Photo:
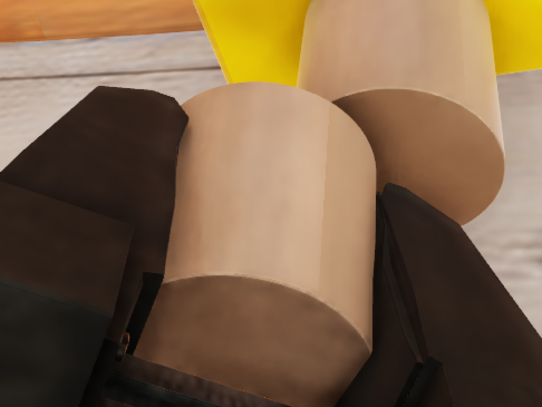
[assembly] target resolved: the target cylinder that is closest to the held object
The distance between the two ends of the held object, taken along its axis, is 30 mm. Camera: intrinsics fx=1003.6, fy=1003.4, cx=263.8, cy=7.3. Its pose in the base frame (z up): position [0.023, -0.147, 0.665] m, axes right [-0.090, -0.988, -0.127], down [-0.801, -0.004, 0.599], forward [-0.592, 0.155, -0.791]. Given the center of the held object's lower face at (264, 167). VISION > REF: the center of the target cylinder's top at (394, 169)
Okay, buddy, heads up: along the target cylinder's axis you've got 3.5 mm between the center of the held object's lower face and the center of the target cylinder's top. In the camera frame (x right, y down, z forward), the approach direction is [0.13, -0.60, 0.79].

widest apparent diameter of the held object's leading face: 223 px
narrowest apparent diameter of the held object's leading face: 162 px
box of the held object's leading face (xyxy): [154, 79, 376, 244]
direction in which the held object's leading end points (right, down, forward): [0.10, -0.56, 0.82]
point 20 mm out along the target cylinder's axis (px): (390, 295)
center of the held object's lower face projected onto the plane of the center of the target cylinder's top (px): (267, 147)
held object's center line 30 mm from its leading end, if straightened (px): (228, 372)

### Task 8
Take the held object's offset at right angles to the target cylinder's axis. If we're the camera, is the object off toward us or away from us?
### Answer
toward us

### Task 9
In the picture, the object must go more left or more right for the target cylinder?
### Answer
More right

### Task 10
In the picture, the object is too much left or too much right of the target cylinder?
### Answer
Too much left

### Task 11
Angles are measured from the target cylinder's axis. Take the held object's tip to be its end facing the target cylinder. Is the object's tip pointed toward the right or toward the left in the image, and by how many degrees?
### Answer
Toward the left, 2°

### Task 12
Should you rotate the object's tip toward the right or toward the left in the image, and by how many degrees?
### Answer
Toward the right, 2°

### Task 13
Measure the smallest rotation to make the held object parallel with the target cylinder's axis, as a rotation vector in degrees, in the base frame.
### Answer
[-2, -2, 0]

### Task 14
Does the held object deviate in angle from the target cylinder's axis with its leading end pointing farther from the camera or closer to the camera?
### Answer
farther

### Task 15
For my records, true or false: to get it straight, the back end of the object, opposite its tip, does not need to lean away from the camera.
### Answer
False

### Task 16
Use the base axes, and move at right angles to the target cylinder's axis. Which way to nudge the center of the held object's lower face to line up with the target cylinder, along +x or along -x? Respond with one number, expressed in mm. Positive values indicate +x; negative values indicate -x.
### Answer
-3.4

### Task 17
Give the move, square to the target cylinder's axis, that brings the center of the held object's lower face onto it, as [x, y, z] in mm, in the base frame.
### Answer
[-3.4, -16.6, 0.0]
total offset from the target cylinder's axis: 17.0 mm
